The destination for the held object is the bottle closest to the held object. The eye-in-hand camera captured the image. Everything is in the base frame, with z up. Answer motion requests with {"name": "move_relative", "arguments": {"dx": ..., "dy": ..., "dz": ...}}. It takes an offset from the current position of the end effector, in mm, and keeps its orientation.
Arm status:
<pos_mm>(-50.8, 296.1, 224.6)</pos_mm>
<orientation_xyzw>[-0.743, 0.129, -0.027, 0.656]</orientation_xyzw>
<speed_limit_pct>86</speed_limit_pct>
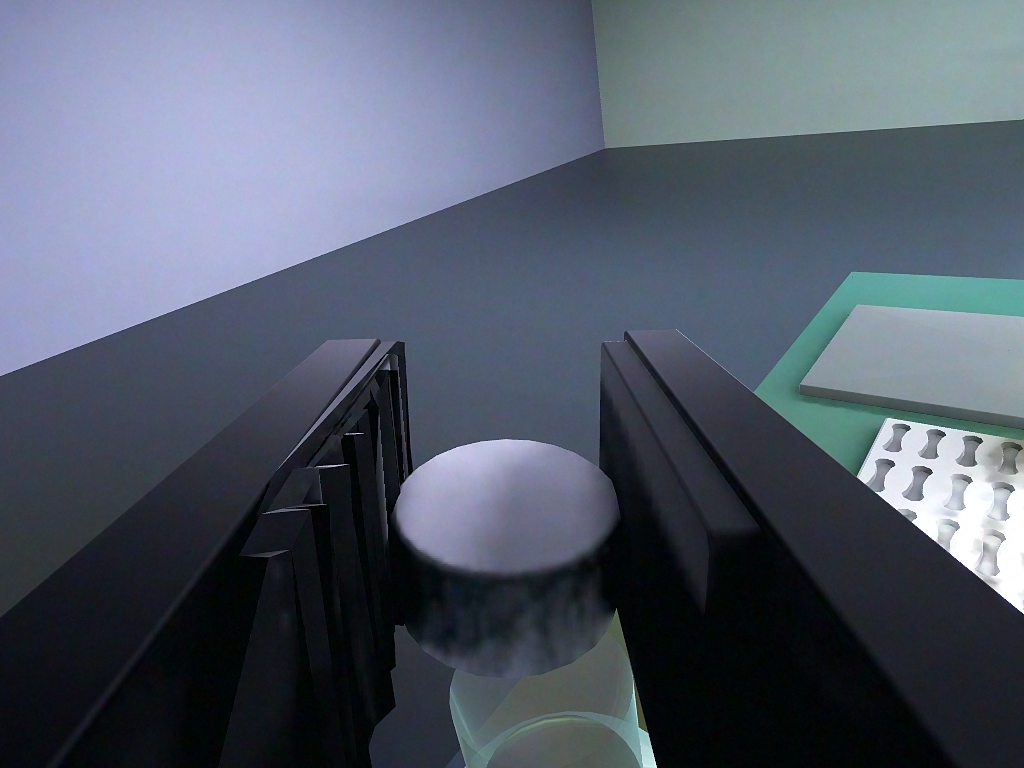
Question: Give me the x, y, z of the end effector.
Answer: (-50.8, 296.1, 224.6)
